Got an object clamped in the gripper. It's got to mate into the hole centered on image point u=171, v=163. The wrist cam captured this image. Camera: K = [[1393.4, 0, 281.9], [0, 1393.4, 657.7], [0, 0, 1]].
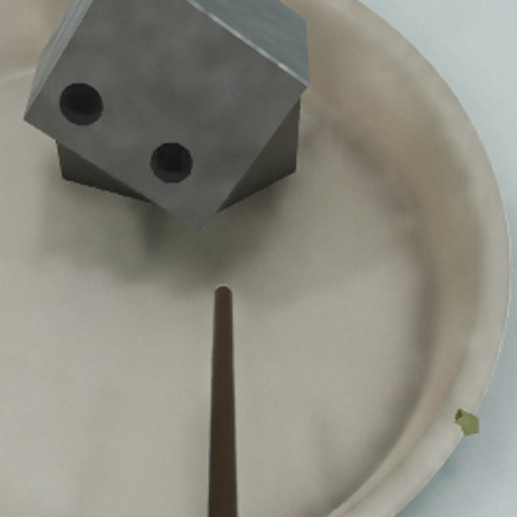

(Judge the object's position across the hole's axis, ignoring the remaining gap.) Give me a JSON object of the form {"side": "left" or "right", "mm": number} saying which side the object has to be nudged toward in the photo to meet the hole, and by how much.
{"side": "left", "mm": 13}
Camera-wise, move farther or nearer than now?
Nearer
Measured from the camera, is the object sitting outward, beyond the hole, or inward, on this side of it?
Outward
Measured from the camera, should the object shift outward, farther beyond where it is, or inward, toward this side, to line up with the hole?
Inward
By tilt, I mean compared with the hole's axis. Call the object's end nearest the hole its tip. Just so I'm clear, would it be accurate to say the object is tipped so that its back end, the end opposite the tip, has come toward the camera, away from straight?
No
